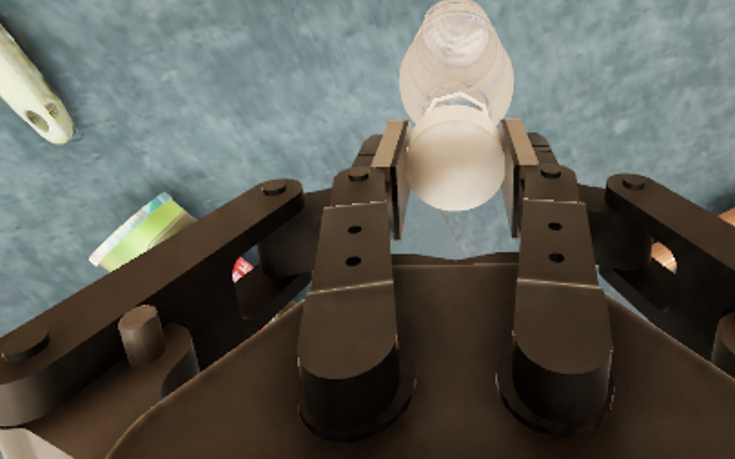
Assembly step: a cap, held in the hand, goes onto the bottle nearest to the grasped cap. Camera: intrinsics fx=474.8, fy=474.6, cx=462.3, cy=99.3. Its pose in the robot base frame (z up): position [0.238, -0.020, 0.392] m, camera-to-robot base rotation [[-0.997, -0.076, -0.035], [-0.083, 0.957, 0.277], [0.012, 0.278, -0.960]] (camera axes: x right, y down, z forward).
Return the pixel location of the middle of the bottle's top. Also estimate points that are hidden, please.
(456, 126)

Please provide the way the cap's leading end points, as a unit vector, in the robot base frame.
[0.01, -0.06, -1.00]

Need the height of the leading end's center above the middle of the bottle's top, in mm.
11 mm

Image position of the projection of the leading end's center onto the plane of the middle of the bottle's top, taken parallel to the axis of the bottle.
(455, 136)

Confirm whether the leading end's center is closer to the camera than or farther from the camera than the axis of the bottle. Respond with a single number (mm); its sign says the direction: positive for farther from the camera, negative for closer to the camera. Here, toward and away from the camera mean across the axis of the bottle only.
4

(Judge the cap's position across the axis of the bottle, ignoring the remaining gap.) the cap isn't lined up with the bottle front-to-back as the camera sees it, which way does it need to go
forward, toward the camera

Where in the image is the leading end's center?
(455, 148)

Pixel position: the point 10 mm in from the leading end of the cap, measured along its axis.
(455, 162)

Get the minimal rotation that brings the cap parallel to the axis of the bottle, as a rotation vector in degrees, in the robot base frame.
[3, 0, 0]
